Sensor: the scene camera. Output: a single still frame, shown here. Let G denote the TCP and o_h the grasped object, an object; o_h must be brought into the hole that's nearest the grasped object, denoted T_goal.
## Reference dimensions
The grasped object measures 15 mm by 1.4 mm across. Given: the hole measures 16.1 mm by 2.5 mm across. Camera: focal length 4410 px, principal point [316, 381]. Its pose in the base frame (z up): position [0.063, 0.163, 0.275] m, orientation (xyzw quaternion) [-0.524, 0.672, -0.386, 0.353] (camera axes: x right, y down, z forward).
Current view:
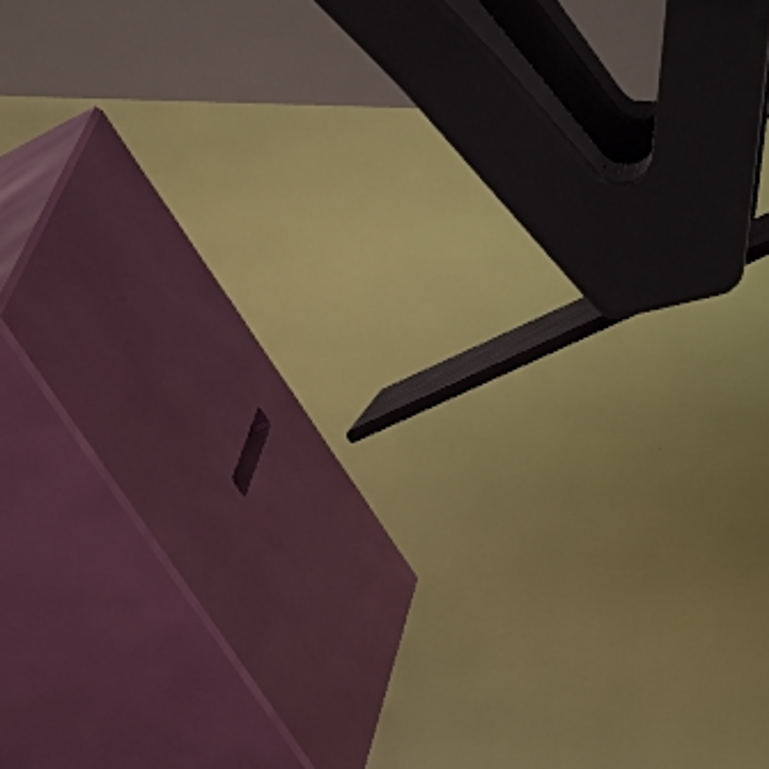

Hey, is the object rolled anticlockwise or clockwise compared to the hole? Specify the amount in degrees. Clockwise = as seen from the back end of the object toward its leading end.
11° clockwise

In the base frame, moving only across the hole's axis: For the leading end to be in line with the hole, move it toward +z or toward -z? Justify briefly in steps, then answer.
Move toward the bottom of the picture ≈ -2.0 mm, along [-0.48, -0.29, -0.83]
Move further from the camera ≈ -10.9 mm, along [0.82, -0.49, -0.31]
z: -2.0 × -0.83 + -10.9 × -0.31 = 5.0 mm
So: +z

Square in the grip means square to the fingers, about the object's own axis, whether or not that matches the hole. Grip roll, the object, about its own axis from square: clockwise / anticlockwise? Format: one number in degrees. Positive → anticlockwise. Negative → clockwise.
-6

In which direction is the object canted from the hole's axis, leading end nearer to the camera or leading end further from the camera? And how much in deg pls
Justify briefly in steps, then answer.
Leading end at [364, 417]
30 mm back along its center line: [615, 302]
If it were straight, that would be at [612, 296]
The difference has a component of 0.4 px further from the camera
At about 2.99 px/mm, that's 0.4 / 2.99 = 0.1 mm
Its back end leans asin(0.1 / 30) = 0° that way
So: 0°

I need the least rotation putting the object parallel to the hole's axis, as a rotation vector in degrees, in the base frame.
[-1, 1, 0]

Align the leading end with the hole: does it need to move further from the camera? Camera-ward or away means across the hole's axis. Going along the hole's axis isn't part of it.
No

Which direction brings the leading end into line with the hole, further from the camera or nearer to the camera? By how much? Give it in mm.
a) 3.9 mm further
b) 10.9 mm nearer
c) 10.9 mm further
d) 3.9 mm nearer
b

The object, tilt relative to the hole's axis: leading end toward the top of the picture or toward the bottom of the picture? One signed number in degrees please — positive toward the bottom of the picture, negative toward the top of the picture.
-1

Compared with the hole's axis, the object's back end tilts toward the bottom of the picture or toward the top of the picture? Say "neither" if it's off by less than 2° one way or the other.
neither

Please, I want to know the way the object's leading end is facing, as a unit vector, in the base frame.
[0.32, 0.83, -0.45]

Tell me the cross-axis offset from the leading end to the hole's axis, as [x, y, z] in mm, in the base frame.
[-7.9, 5.9, 5.0]

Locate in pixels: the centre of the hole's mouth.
[251, 451]

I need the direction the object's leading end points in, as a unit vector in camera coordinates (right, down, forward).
[-0.85, 0.39, 0.36]

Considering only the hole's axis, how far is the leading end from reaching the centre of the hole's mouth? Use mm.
8.6 mm

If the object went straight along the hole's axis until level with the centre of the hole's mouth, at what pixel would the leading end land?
[296, 450]

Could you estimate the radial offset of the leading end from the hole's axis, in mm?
11.1
